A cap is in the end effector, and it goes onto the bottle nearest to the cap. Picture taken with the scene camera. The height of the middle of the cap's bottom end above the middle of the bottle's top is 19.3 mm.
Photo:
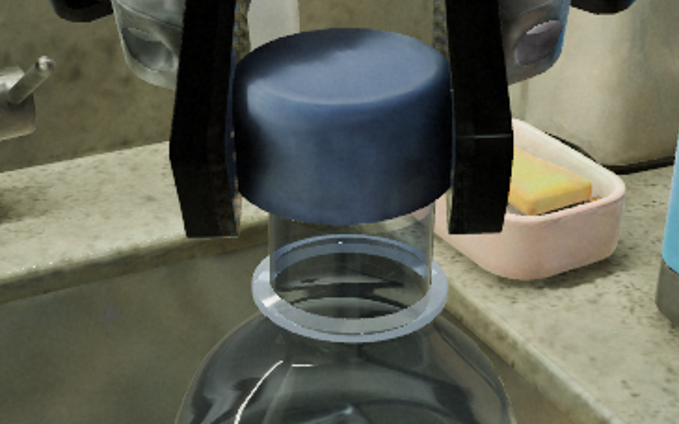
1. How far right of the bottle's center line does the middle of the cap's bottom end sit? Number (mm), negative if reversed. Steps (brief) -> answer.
Bottom at [344, 168], bottle at [350, 275]
Gap along the axis ≈ 19.3 mm
Pushed straight on, it lands at [342, 286]
Its miss has a component of 8.1 px left
Scale that way ≈ 6.69 px/mm
Offset = 8.1 / 6.69 = 1.2 mm
Answer: -1.2
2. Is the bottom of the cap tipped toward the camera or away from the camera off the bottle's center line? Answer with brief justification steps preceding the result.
Bottom at [344, 168]
10 mm back along its center line: [342, 104]
If it were straight, that would be at [345, 103]
The difference has a component of 1.4 px toward the camera
At about 2.78 px/mm, that's 1.4 / 2.78 = 0.5 mm
Its top leans asin(0.5 / 10) = 3° that way, so its bottom points away from the camera
Answer: Away
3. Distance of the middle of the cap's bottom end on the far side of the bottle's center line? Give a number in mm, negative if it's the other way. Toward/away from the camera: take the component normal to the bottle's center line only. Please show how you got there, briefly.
Bottom at [344, 168], bottle at [350, 275]
Gap along the axis ≈ 19.3 mm
Pushed straight on, it lands at [342, 286]
Its miss has a component of 10.6 px toward the camera
Scale that way ≈ 3.4 px/mm
Offset = 10.6 / 3.4 = 3.1 mm
Answer: -3.1
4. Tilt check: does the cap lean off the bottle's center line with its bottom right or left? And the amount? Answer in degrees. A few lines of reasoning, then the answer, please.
Bottom at [344, 168]
10 mm back along its center line: [342, 104]
If it were straight, that would be at [345, 103]
The difference has a component of 3.0 px left
At about 7.27 px/mm, that's 3.0 / 7.27 = 0.4 mm
Its top leans asin(0.4 / 10) = 2° that way, so its bottom points right
Answer: 2° right
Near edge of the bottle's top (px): [349, 329]
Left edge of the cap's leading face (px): [232, 170]
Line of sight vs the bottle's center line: 60°
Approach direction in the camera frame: [-0.02, 0.89, 0.45]
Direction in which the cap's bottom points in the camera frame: [0.02, 0.87, 0.50]
